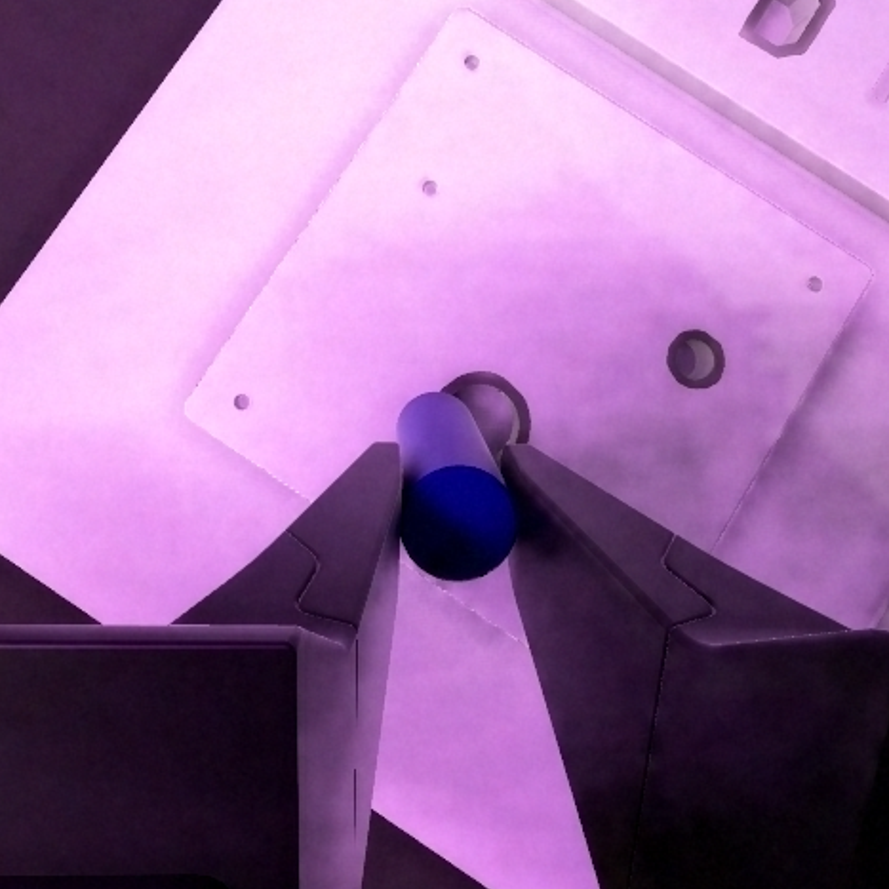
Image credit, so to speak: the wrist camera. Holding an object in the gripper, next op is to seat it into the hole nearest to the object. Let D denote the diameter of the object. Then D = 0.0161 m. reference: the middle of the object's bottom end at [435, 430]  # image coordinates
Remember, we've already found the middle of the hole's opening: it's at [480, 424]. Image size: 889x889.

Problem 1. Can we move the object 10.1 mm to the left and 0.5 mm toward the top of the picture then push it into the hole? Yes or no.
No. That move goes the wrong way. Swing the object's tail end 9° toward the top of the picture, pivoting on its leading end. Shift the object 10.1 mm to the right and 0.5 mm toward the top of the picture. Then slide it straight in.
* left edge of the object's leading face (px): [395, 430]
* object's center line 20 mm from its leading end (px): [442, 459]
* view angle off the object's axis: 15°
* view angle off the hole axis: 9°
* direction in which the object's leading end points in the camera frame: [-0.02, -0.06, 1.00]
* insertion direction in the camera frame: [-0.03, 0.09, 1.00]
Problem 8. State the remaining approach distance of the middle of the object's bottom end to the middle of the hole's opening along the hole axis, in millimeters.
Unclear when looking along the axis: probably 0 to 16 mm. A look from the side would settle it.
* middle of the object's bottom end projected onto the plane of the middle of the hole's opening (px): [432, 427]
